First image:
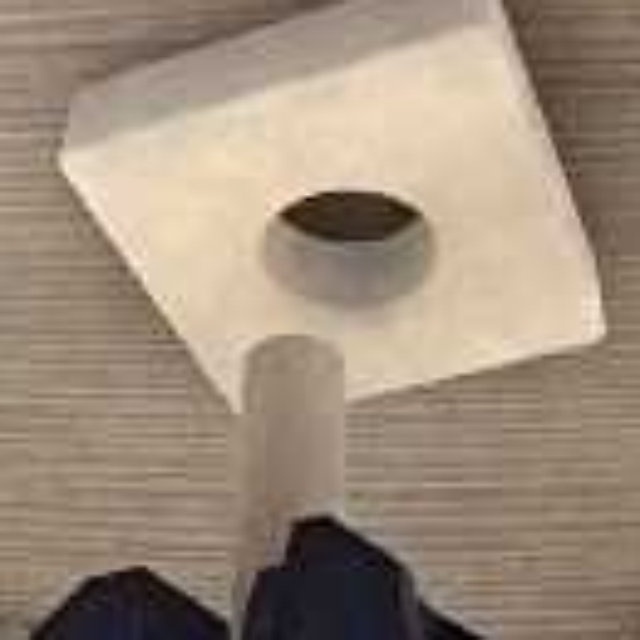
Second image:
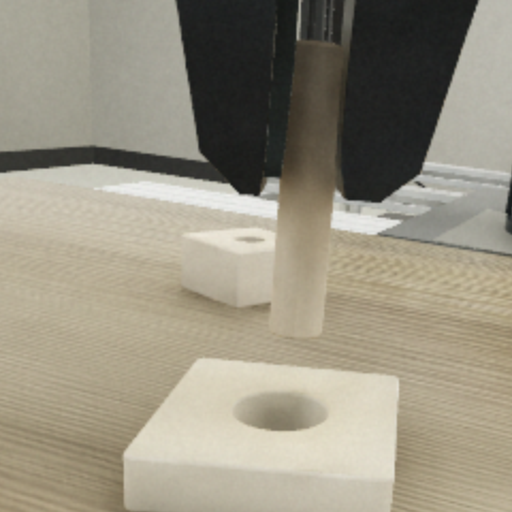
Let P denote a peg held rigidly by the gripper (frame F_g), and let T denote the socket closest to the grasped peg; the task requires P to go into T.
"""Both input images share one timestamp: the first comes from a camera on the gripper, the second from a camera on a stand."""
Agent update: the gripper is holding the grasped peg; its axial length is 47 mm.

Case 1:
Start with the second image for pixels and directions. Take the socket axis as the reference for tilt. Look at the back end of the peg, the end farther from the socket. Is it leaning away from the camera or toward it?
Away
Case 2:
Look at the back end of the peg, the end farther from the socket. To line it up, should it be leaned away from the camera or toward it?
Toward it
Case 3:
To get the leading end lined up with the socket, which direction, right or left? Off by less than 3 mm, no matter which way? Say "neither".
neither
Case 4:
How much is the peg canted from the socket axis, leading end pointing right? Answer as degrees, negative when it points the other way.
-1
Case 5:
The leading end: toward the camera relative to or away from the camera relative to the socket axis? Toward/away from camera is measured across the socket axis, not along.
toward
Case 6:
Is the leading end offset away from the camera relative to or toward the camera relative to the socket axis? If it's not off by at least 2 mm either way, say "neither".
toward
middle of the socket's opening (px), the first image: (349, 256)
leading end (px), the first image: (294, 359)
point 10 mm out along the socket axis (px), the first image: (349, 334)
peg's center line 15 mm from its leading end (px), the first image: (290, 508)
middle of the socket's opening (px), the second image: (280, 408)
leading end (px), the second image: (295, 333)
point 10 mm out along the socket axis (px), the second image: (283, 358)
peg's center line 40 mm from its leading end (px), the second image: (315, 87)
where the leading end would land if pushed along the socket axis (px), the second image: (290, 424)
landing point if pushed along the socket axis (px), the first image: (299, 221)
